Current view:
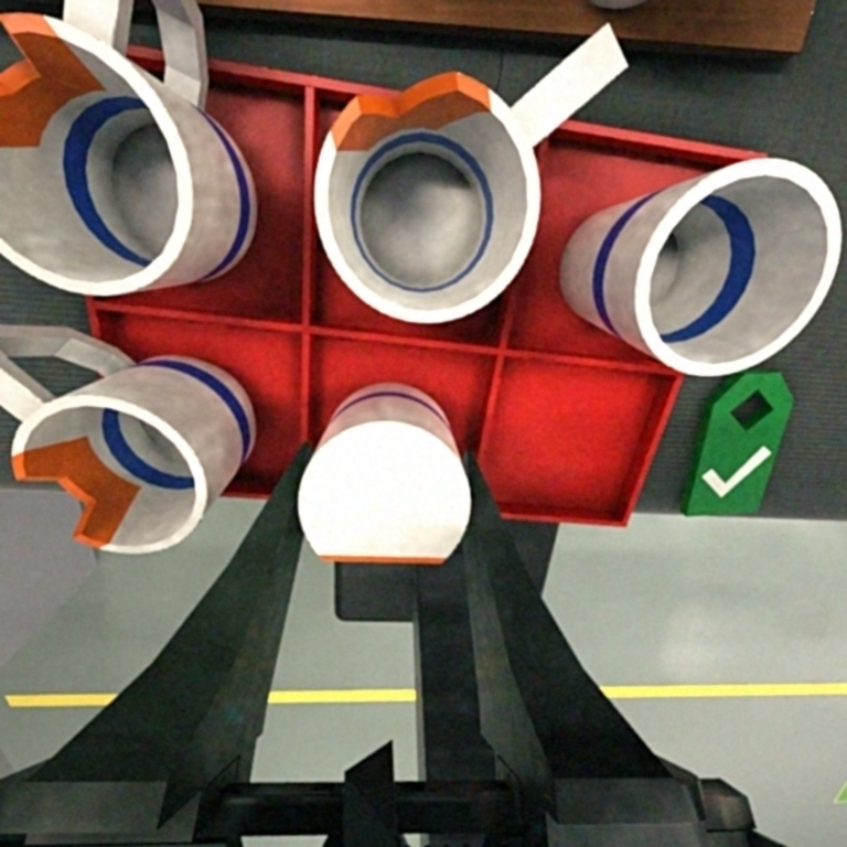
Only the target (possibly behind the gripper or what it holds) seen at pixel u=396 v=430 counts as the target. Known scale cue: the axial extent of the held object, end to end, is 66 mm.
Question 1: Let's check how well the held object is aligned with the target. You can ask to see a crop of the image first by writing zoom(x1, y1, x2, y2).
zoom(180, 240, 570, 630)
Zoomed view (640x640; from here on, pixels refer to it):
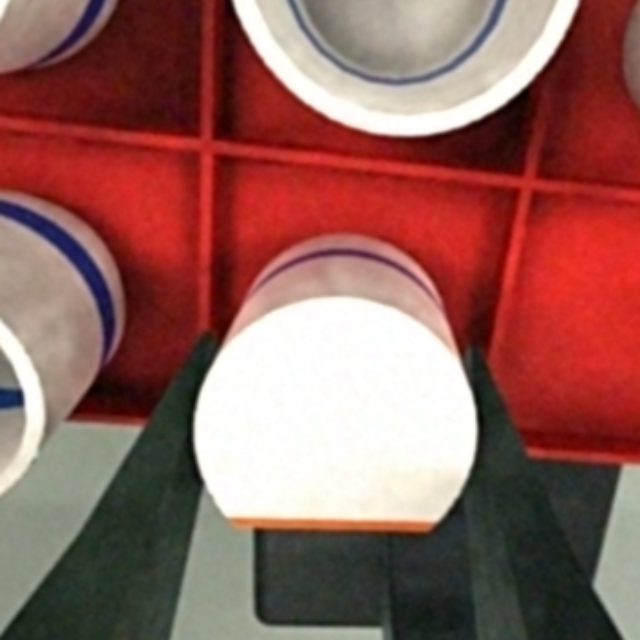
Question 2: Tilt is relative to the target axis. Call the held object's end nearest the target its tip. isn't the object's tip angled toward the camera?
no
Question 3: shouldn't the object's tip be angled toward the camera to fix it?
yes
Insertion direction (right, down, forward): [-0.05, -0.39, 0.92]
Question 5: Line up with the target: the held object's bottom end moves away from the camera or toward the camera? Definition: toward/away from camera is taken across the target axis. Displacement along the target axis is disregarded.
Toward
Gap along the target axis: 9 mm
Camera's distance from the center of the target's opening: 17.8 cm
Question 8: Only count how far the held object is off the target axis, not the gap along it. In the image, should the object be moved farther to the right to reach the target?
Yes
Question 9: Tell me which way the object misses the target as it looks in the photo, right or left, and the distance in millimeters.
Left, 2 millimeters
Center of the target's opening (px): (354, 312)
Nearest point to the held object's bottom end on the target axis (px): (354, 327)
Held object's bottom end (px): (344, 337)
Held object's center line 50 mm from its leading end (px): (339, 403)
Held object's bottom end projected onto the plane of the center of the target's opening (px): (344, 322)
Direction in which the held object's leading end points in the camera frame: [-0.06, -0.18, 0.98]
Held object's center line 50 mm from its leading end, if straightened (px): (336, 456)
